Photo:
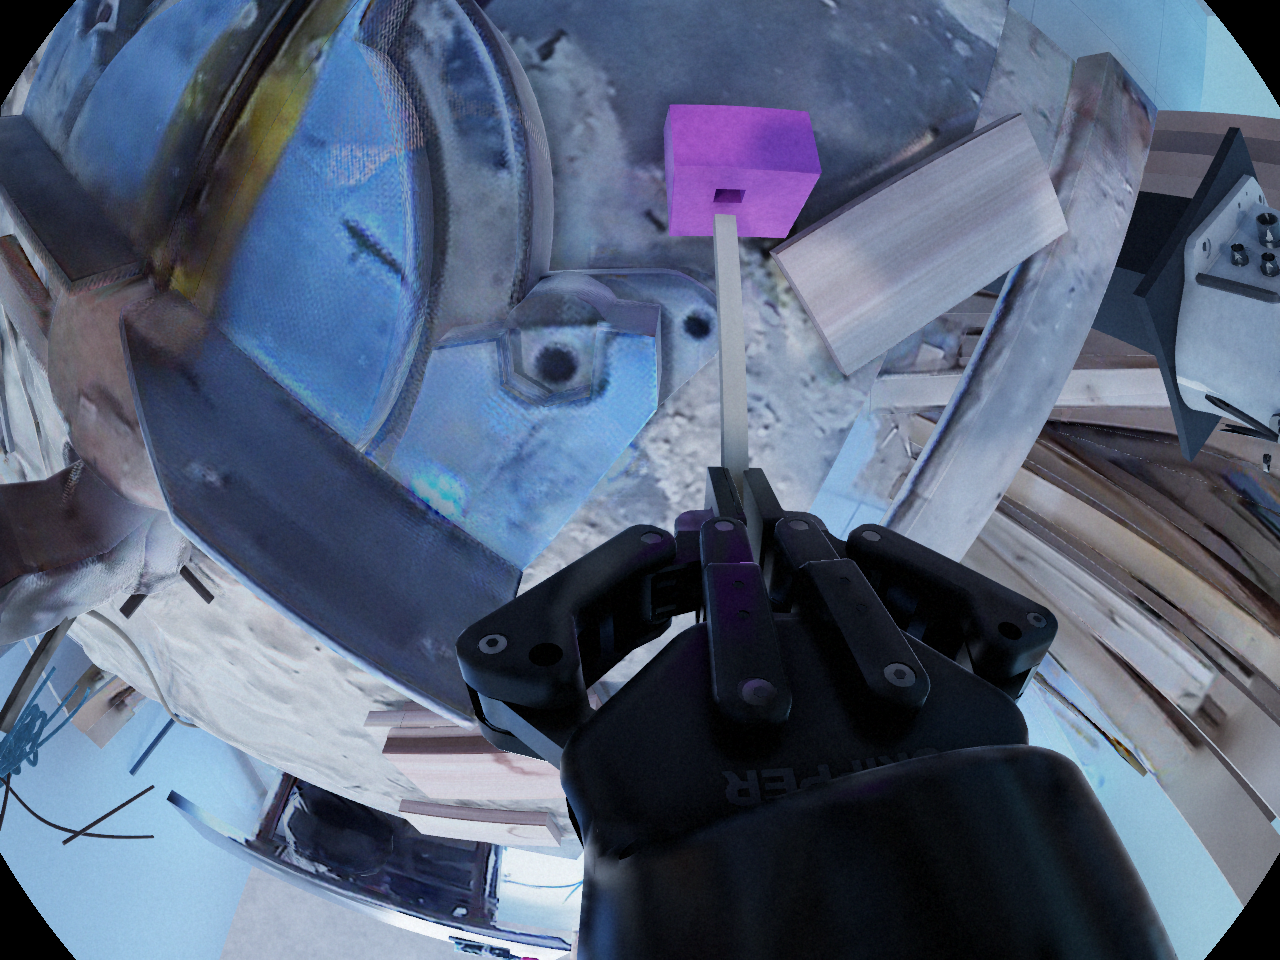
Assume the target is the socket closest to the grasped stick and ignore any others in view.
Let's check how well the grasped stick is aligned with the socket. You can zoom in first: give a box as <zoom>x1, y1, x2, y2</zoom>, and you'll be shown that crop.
<zoom>650, 180, 770, 300</zoom>
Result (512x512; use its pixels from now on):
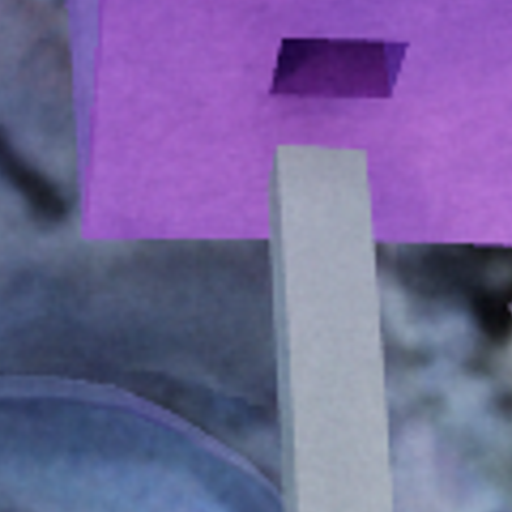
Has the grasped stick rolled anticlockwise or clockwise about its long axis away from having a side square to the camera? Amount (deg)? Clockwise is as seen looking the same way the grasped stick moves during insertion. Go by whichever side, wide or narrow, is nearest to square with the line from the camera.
clockwise, 11 deg
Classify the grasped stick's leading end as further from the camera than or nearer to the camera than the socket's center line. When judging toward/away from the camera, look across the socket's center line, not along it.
further
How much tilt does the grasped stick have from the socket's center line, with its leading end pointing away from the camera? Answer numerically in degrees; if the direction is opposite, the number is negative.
+7
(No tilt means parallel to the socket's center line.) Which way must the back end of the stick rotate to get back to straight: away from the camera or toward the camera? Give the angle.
Away from the camera, 7°
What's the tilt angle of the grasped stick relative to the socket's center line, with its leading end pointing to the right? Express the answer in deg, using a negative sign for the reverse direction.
+1
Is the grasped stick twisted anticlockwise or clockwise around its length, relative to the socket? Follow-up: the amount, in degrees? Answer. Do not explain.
clockwise, 1 deg
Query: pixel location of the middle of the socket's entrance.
[337, 68]
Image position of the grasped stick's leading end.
[315, 168]
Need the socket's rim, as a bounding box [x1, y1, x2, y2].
[269, 37, 408, 98]
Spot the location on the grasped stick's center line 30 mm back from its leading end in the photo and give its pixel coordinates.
[334, 450]
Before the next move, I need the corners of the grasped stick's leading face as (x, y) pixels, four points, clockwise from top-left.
[276, 144], [365, 150], [352, 192], [266, 187]
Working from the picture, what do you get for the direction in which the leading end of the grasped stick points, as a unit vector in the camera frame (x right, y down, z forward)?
[0.01, -0.99, 0.11]
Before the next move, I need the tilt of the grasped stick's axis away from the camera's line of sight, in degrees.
55 deg
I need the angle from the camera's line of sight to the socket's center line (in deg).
59 deg
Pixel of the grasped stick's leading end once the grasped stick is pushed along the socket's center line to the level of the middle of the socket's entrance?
[309, 104]
